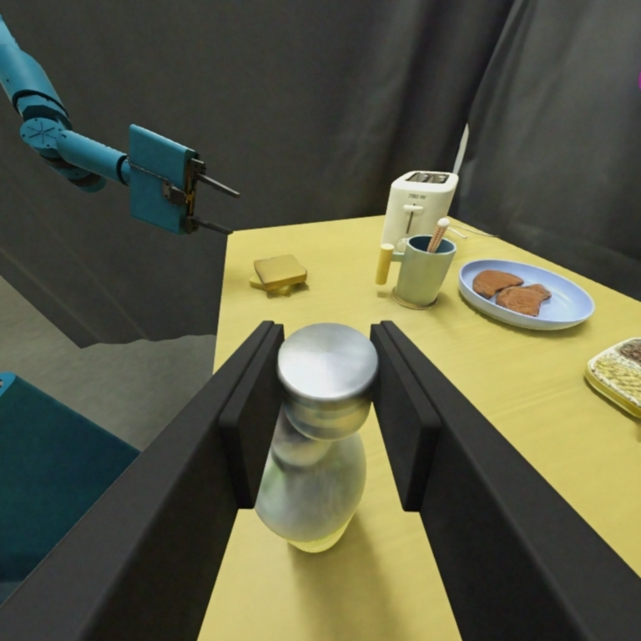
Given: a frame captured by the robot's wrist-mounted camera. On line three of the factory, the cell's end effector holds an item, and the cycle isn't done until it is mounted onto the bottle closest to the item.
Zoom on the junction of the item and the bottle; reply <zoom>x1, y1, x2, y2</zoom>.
<zoom>220, 320, 450, 550</zoom>
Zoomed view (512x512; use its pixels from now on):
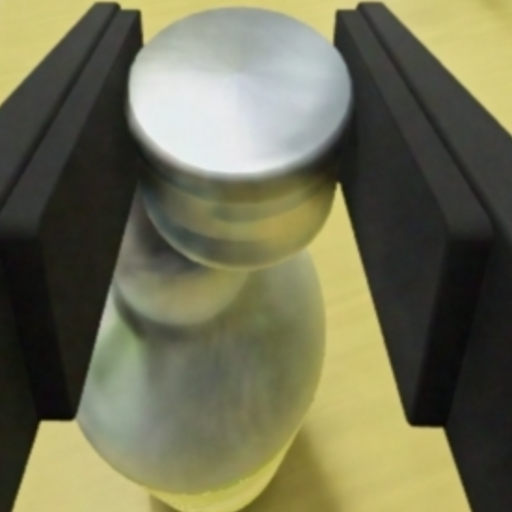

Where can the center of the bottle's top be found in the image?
[173, 191]

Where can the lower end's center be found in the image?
[238, 175]

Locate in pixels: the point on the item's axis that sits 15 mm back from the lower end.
[238, 111]

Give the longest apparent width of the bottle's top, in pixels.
169 px

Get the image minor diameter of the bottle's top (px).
154 px

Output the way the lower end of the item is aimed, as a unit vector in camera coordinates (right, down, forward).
[0.02, 0.79, 0.61]

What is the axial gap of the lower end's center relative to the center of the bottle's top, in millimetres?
7.7 mm

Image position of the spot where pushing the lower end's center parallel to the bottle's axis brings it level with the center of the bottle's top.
[238, 199]

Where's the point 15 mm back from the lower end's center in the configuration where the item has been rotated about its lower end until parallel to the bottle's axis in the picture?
[238, 118]

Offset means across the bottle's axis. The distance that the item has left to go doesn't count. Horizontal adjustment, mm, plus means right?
-10.5 mm

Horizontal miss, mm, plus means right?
10.5 mm

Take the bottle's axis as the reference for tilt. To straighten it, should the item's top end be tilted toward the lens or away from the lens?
Toward the lens, 4 degrees.

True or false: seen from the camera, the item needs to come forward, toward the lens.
False

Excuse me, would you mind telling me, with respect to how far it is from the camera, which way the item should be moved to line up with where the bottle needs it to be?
Farther from the camera
